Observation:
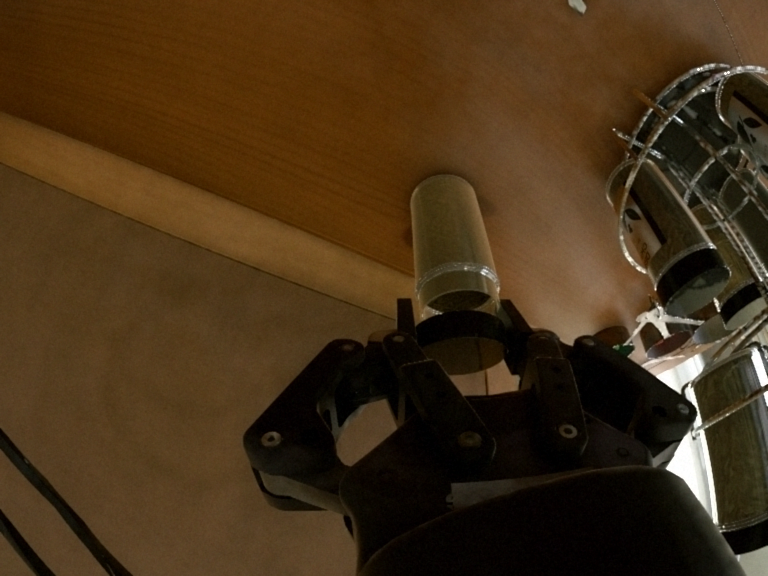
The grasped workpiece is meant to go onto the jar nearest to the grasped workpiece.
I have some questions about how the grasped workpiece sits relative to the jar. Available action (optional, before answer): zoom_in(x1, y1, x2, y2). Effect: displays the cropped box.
zoom_in(390, 210, 570, 390)
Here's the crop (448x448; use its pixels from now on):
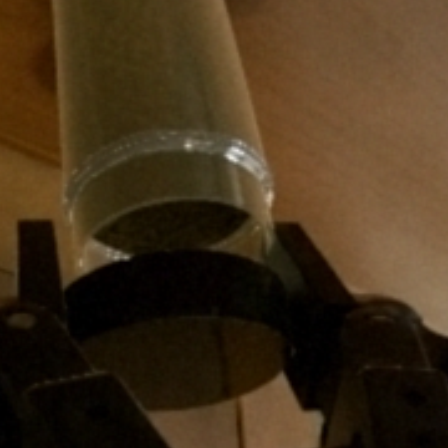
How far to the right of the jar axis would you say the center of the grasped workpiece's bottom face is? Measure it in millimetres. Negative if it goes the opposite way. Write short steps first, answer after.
Leading end at (169, 310), jar at (175, 257)
Gap along the axis ≈ 11.5 mm
Pushed straight on, it lands at (163, 259)
Its miss has a component of 12.8 px to the left
Scale that way ≈ 5.05 px/mm
Offset = 12.8 / 5.05 = 2.5 mm
Final answer: -2.5
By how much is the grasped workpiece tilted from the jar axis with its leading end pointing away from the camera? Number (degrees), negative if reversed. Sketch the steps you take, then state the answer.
Leading end at (169, 310)
10 mm back along its center line: (173, 358)
If it were straight, that would be at (174, 357)
The difference has a component of 0.9 px further from the camera
At about 2.37 px/mm, that's 0.9 / 2.37 = 0.4 mm
Its back end leans asin(0.4 / 10) = 2° that way, so its leading end points nearer to the camera
Final answer: -2
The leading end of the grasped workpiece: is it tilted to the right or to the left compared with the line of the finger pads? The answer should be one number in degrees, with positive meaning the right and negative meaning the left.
0
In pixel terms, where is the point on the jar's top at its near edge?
(168, 196)
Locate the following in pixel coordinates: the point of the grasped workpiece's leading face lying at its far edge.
(175, 358)
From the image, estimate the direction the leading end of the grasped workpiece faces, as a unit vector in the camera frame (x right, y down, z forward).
[0.02, -0.81, 0.58]
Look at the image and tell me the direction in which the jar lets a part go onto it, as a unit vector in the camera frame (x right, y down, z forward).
[0.02, -0.79, 0.61]
